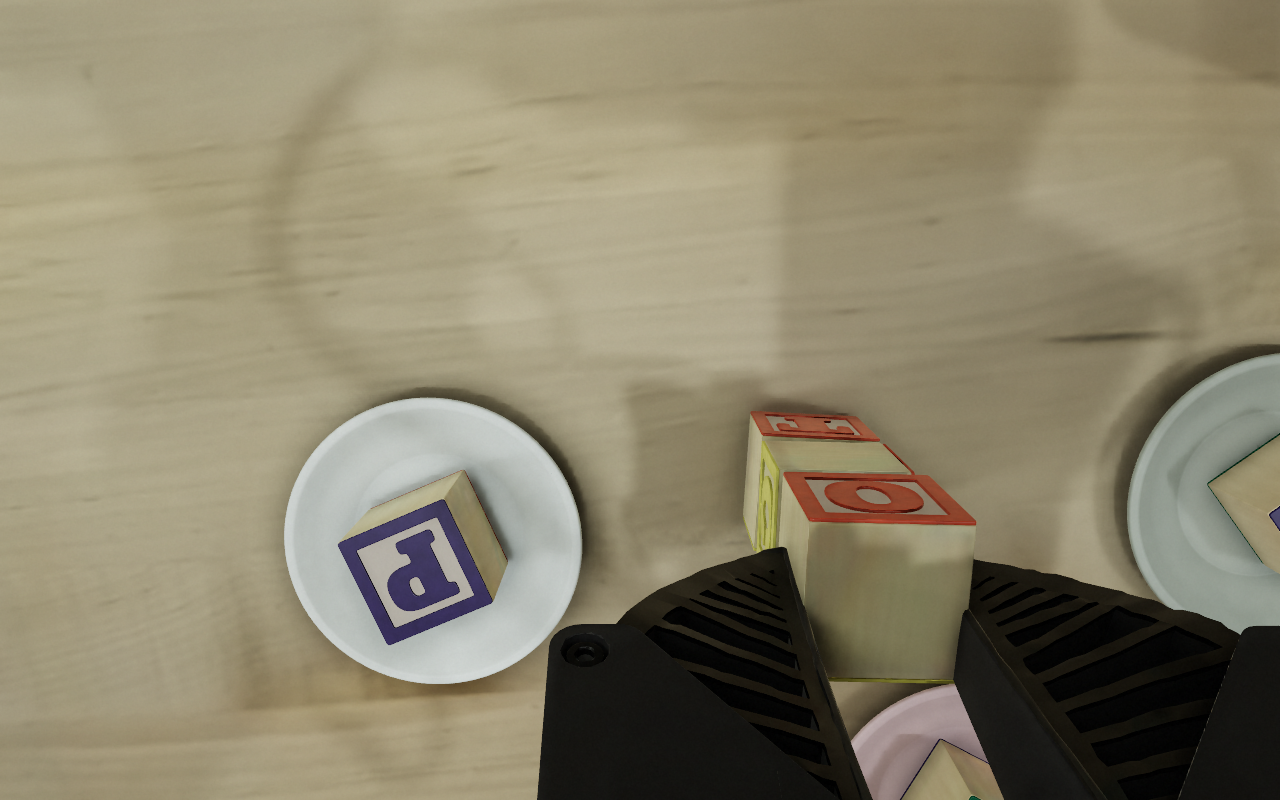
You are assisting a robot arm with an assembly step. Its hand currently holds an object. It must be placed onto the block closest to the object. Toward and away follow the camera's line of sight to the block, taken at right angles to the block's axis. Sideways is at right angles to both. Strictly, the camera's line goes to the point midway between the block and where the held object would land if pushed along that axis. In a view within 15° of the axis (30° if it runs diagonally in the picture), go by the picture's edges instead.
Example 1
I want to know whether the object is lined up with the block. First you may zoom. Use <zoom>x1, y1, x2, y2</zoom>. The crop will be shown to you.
<zoom>710, 410, 980, 680</zoom>
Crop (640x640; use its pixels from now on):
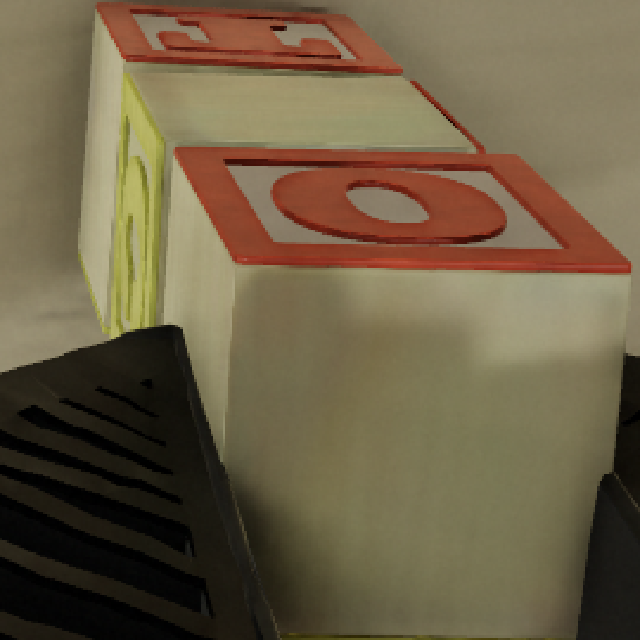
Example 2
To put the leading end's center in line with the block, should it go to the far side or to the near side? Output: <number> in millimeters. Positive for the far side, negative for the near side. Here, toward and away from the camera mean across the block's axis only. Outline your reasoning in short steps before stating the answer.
Leading end at (332, 320), block at (314, 295)
Gap along the axis ≈ 19.1 mm
Pushed straight on, it lands at (292, 255)
Its miss has a component of 45.3 px to the near side
Scale that way ≈ 10.39 px/mm
Offset = 45.3 / 10.39 = 4.4 mm
Answer: 4.4
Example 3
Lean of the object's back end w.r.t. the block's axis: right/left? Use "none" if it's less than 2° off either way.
none
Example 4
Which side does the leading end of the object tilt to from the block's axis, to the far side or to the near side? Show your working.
If it were straight, the object would be seen about 21° from end-on
It's seen about 23° from end-on
Its back end leans 23 - 21 = 2° to the far side, so its leading end points to the near side
Answer: near side
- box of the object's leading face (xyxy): [152, 145, 518, 490]
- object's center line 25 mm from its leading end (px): (405, 436)
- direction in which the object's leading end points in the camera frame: [-0.02, -0.21, 0.98]
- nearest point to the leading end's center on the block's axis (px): (356, 363)
